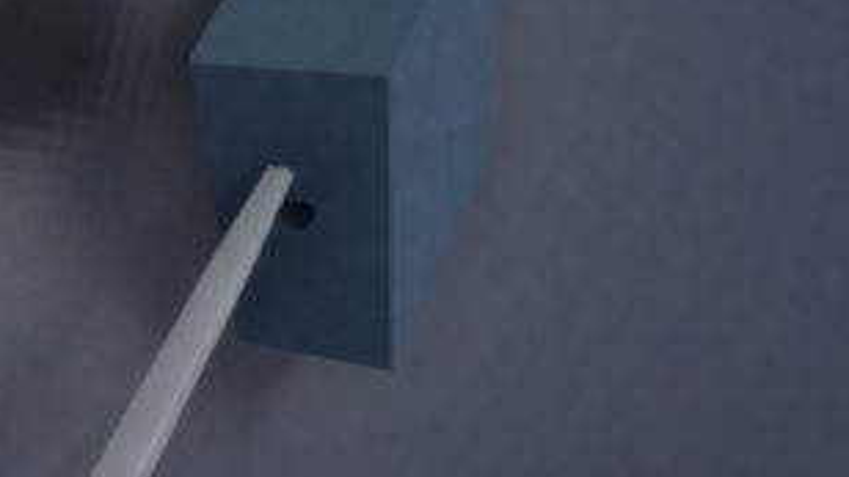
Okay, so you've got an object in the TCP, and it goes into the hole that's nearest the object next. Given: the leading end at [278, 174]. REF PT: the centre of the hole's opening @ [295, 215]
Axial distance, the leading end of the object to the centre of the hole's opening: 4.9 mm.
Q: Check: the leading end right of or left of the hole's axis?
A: left

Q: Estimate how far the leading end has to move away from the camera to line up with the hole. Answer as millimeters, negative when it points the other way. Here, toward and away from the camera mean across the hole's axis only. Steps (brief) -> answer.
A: Leading end at [278, 174], hole at [295, 215]
Gap along the axis ≈ 4.9 mm
Pushed straight in, it lands at [293, 144]
Its miss has a component of 64.7 px towards the camera
Scale that way ≈ 5.71 px/mm
Offset = 64.7 / 5.71 = 11.3 mm
Answer: 11.3

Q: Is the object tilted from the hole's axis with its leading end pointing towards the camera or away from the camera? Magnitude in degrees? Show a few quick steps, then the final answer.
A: If it were straight, the object would be seen about 49° from end-on
It's seen about 49° from end-on
Its tail end leans 49 - 49 = 0°
Answer: 0°

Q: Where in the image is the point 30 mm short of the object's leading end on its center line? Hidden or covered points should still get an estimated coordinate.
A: [174, 373]

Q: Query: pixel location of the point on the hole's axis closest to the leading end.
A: [280, 243]
